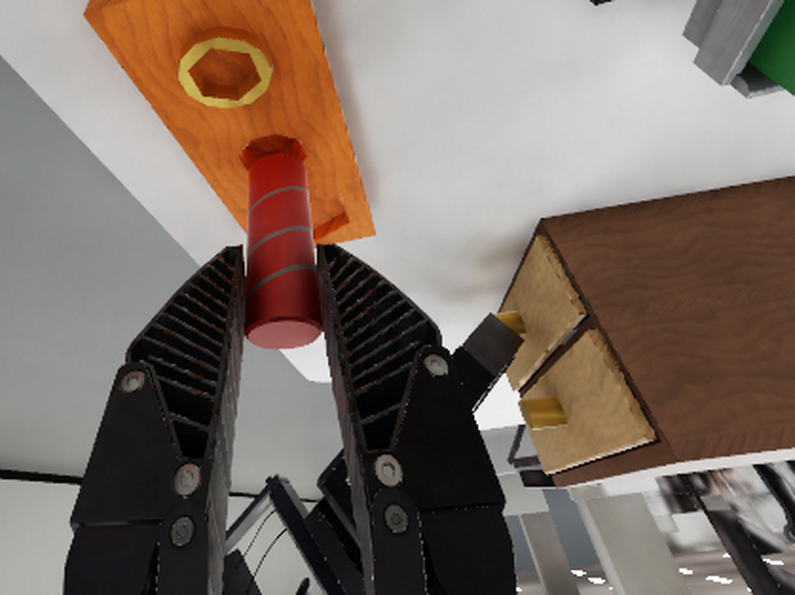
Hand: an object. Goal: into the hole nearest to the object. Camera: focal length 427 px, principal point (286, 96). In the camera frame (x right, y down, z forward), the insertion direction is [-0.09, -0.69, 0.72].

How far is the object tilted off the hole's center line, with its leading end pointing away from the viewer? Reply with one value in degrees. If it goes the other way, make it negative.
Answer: 3.5
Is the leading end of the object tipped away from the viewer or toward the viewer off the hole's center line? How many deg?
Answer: Away, 3.5°
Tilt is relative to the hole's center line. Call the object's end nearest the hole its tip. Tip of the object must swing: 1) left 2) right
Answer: 1
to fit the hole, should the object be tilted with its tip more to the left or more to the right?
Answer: left
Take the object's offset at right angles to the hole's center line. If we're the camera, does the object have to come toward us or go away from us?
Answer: toward us
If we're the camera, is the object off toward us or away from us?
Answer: away from us
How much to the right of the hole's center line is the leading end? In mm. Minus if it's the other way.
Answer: 1.4
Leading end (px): (277, 171)
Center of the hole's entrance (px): (272, 156)
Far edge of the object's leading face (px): (278, 189)
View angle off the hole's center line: 52.1°
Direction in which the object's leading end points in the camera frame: [-0.05, -0.65, 0.76]
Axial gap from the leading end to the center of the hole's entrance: 5.5 mm
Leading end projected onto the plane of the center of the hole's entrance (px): (276, 161)
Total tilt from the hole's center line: 4.0°
